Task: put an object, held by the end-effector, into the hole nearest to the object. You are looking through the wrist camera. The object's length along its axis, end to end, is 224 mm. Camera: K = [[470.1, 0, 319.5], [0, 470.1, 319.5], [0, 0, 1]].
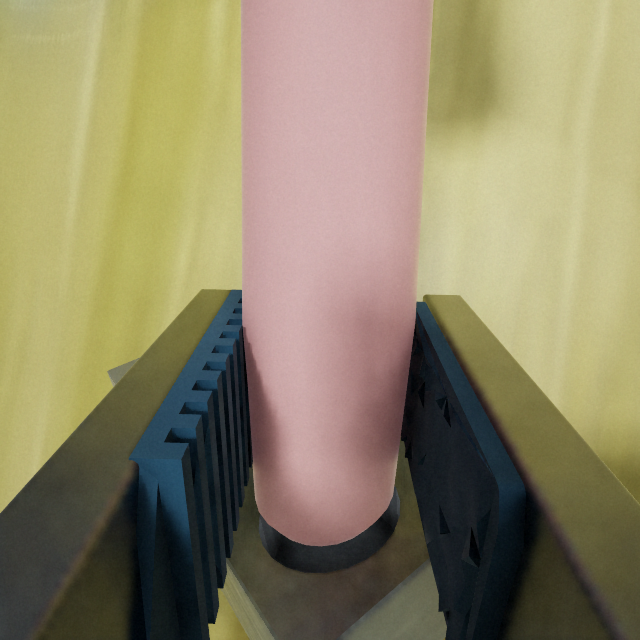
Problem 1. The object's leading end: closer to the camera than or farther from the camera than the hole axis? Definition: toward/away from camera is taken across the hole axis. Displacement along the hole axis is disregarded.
closer
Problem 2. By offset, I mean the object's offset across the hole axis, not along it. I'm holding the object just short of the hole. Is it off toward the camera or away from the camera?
It's off toward the camera.
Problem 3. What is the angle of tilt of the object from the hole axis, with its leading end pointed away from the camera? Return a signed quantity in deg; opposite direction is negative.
0
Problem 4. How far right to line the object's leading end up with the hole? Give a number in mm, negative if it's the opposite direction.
0.5
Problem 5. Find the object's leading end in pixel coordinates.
(324, 499)
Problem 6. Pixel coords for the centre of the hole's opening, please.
(329, 508)
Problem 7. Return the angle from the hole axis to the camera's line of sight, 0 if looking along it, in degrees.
40°
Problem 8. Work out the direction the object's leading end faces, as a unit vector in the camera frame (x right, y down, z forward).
[0.00, 0.89, 0.45]
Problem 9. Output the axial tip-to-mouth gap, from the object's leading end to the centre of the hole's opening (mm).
4.4 mm
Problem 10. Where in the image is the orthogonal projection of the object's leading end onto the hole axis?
(326, 491)
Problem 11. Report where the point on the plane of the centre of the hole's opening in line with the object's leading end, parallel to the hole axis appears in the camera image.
(327, 517)
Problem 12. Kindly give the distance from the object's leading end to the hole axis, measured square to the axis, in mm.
1.8 mm
